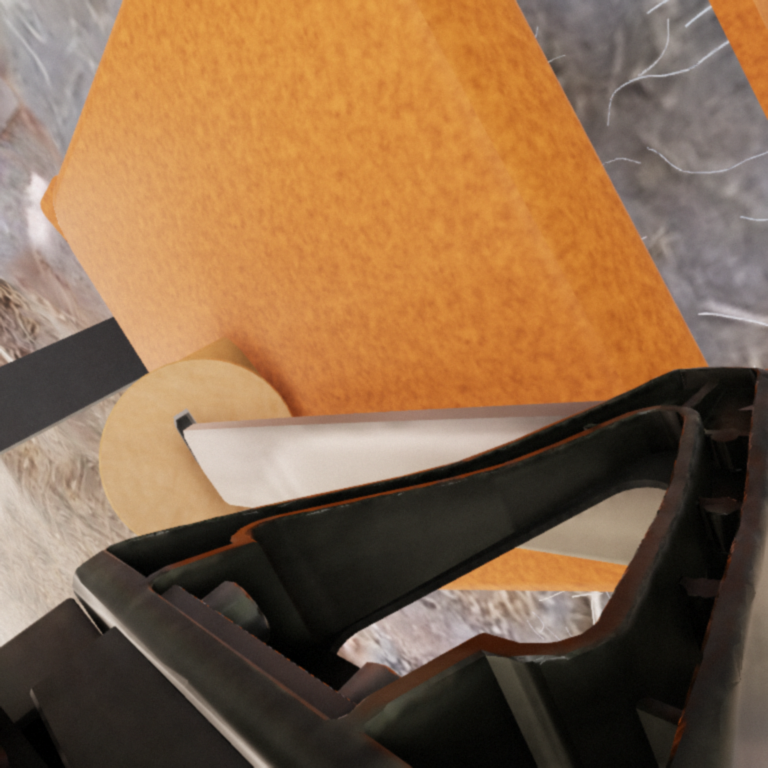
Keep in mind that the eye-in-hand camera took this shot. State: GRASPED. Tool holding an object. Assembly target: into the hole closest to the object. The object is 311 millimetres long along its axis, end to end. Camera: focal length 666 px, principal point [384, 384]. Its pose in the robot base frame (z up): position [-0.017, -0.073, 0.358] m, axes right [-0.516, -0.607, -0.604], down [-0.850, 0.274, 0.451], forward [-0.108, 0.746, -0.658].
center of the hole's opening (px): [205, 454]
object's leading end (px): [209, 466]
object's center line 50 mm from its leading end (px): [297, 472]
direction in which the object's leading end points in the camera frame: [-0.65, 0.06, 0.76]
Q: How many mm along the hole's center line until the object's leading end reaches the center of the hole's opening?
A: Can't tell exactly when looking along the axis: about 5 to 29 mm. A side view would settle it.
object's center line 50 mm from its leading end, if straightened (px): [234, 468]
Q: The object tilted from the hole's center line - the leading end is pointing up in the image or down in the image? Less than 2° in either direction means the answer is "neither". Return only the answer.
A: neither
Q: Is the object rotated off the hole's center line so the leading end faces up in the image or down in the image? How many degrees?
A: up, 1°
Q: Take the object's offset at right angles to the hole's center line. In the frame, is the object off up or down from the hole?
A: down
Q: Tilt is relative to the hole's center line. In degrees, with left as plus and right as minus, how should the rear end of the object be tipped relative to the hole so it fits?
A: +19°
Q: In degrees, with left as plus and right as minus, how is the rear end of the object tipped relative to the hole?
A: -19°
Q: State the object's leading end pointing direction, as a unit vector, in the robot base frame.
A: [0.20, 0.98, -0.08]
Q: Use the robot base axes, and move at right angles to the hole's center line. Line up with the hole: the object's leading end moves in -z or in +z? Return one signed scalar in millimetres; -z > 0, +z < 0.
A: 2
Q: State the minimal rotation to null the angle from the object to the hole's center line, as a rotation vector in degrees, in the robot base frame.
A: [-15, 4, 11]
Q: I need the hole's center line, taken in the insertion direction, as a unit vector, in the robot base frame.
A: [0.00, 0.94, -0.34]
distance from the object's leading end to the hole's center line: 4 mm
